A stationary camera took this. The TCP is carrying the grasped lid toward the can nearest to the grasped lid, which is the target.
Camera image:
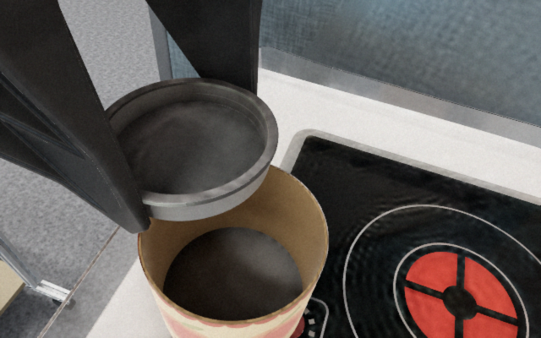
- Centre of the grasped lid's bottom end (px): (189, 155)
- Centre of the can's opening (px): (235, 229)
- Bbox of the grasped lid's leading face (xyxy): [105, 105, 270, 221]
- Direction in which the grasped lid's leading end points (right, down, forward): [-0.04, 0.68, 0.73]
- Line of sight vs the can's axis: 31°
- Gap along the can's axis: 0.0043 m
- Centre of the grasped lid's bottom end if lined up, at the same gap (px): (235, 222)
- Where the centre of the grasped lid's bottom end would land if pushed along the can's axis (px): (190, 162)
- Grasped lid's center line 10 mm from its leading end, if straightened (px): (187, 136)
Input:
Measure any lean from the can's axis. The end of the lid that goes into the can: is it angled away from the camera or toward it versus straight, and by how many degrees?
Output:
Toward the camera, 3°
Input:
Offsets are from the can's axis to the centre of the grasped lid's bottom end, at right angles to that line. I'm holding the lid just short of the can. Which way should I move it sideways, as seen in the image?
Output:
Right.
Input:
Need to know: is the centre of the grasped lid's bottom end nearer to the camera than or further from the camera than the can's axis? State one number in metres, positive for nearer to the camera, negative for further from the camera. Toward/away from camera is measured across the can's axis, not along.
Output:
-0.0310
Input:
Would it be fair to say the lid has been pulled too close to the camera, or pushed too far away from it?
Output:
pushed
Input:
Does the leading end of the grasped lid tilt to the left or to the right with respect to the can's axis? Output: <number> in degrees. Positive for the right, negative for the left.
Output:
2
